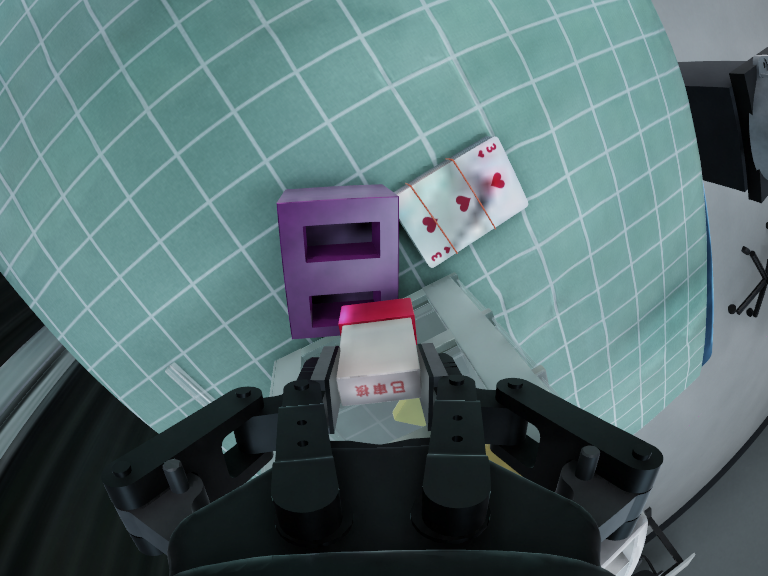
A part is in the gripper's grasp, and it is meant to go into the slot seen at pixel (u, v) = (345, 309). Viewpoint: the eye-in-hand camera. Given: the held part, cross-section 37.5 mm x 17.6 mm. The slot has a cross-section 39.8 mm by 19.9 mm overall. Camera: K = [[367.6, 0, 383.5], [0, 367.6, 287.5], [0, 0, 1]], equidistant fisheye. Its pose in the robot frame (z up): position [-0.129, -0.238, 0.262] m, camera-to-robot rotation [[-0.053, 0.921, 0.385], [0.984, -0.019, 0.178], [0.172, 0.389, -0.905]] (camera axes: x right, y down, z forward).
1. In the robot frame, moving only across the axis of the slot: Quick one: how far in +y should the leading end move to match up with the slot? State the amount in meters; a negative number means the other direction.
-0.0169

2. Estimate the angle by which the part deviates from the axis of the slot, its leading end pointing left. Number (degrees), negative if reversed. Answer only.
-8

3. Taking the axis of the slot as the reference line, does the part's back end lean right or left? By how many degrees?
8° left

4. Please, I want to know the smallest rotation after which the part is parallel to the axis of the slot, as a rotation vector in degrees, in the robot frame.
[-8, 0, 0]

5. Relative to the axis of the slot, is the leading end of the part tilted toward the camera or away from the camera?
away

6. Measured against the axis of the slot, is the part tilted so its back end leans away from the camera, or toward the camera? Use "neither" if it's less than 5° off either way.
neither

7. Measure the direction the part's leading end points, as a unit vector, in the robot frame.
[0.00, 0.15, -0.99]

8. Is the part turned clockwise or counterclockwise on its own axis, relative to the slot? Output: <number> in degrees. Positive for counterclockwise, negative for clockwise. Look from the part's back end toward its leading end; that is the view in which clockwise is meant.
+7

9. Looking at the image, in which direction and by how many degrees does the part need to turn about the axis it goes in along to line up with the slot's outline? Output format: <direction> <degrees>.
clockwise 7

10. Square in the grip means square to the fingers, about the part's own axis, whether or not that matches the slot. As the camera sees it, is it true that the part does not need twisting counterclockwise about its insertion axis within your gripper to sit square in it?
Yes

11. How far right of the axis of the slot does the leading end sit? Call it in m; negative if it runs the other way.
+0.0162

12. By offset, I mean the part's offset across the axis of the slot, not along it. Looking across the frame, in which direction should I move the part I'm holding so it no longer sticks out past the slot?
To the left.

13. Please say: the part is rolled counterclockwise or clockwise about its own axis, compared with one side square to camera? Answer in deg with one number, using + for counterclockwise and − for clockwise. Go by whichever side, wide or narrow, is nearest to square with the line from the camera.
+6

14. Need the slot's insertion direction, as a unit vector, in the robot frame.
[0.00, 0.00, -1.00]

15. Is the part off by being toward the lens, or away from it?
Away from the lens, 4.7 mm.

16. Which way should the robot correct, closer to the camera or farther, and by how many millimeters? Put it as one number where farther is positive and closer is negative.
-4.7 mm

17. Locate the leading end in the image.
x=377, y=315

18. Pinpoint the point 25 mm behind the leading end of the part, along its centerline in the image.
x=378, y=339

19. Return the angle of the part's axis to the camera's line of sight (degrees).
27

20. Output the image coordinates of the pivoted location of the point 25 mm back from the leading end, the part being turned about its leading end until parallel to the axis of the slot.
x=386, y=339

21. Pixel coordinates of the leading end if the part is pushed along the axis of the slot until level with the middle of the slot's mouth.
x=375, y=309
